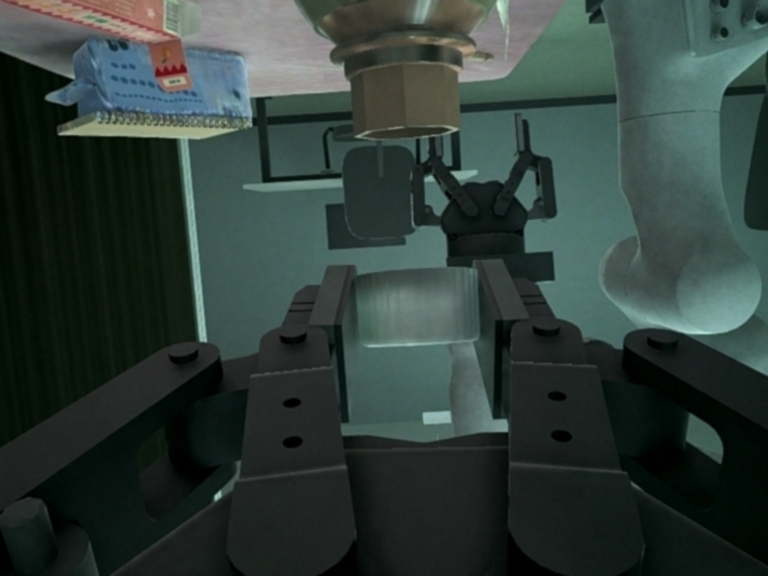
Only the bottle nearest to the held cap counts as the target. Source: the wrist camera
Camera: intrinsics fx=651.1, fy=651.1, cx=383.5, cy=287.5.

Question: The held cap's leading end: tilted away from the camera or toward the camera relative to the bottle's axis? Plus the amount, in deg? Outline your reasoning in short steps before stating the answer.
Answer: Leading end at (416, 273)
10 mm back along its center line: (418, 315)
If it were straight, that would be at (418, 315)
The difference has a component of 1.2 px toward the camera
At about 0.68 px/mm, that's 1.2 / 0.68 = 1.8 mm
Its rear end leans asin(1.8 / 10) = 10° that way, so its leading end points away from the camera
Answer: Away, 10°
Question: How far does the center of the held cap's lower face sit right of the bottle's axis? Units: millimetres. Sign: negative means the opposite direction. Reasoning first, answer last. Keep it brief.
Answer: Leading end at (416, 273), bottle at (407, 133)
Gap along the axis ≈ 31.7 mm
Pushed straight on, it lands at (408, 135)
Its miss has a component of 1.0 px right
Scale that way ≈ 4.45 px/mm
Offset = 1.0 / 4.45 = 0.2 mm
Answer: 0.2
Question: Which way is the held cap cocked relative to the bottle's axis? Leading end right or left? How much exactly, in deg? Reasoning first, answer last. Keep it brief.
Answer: Leading end at (416, 273)
10 mm back along its center line: (418, 315)
If it were straight, that would be at (418, 315)
The difference has a component of 0.0 px right
At about 4.26 px/mm, that's 0.0 / 4.26 = 0.0 mm
Its rear end leans asin(0.0 / 10) = 0° that way
Answer: 0°
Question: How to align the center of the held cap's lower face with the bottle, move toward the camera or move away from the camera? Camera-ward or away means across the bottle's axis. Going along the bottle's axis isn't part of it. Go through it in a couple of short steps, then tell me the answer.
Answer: Leading end at (416, 273), bottle at (407, 133)
Gap along the axis ≈ 31.7 mm
Pushed straight on, it lands at (408, 135)
Its miss has a component of 2.6 px away from the camera
Scale that way ≈ 0.52 px/mm
Offset = 2.6 / 0.52 = 5.0 mm
Answer: Toward
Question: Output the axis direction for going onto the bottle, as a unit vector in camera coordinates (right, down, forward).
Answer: [-0.06, -0.99, -0.11]
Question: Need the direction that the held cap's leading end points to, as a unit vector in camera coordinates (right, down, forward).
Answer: [-0.05, -1.00, 0.06]
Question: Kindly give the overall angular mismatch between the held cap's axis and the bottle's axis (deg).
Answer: 10°
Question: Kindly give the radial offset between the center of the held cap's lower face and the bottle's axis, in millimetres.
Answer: 5.0 mm
